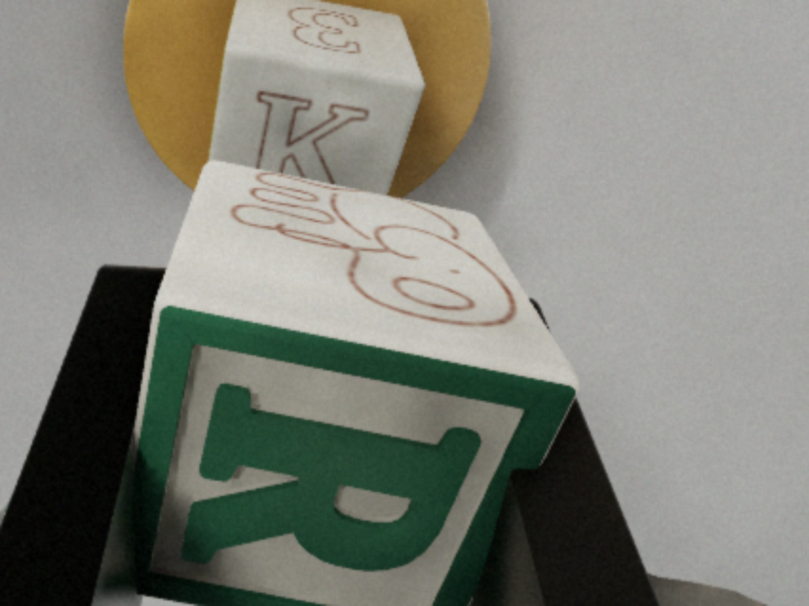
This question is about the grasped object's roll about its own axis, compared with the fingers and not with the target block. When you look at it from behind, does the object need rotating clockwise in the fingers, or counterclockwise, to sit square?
counterclockwise
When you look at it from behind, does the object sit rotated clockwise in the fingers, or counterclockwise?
clockwise
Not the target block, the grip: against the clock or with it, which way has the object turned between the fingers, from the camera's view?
with
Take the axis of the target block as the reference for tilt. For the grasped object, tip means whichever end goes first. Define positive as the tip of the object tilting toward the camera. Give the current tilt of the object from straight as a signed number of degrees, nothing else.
-11.6
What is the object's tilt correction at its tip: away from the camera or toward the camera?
The tip needs 11.6° toward the camera.
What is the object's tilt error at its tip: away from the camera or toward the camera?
The tip is off by 11.6° away from the camera.
